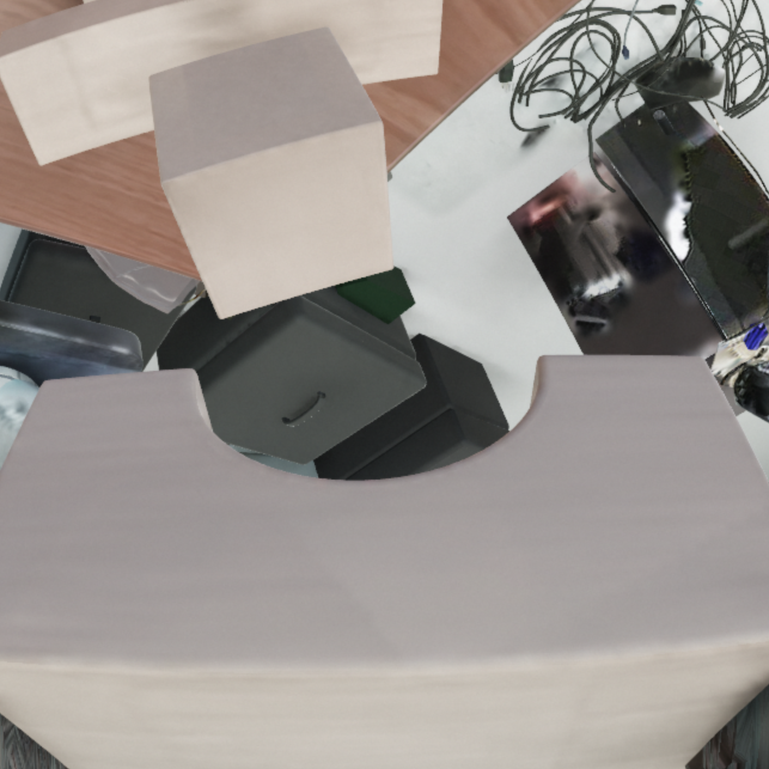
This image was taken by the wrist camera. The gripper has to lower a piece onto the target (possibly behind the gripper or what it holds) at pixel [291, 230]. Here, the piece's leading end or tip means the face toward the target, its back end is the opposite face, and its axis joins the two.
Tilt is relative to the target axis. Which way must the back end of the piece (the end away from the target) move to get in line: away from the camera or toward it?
Away from the camera

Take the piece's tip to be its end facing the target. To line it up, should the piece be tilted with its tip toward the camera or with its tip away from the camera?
Tilt it 20° with its tip toward the camera.

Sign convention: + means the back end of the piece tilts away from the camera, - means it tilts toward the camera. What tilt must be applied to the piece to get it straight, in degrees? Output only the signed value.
+20

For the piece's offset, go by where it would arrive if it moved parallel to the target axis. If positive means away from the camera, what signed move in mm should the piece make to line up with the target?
+6 mm

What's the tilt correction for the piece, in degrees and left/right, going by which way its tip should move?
13° left

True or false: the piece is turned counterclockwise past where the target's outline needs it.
False

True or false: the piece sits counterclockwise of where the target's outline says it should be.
False.
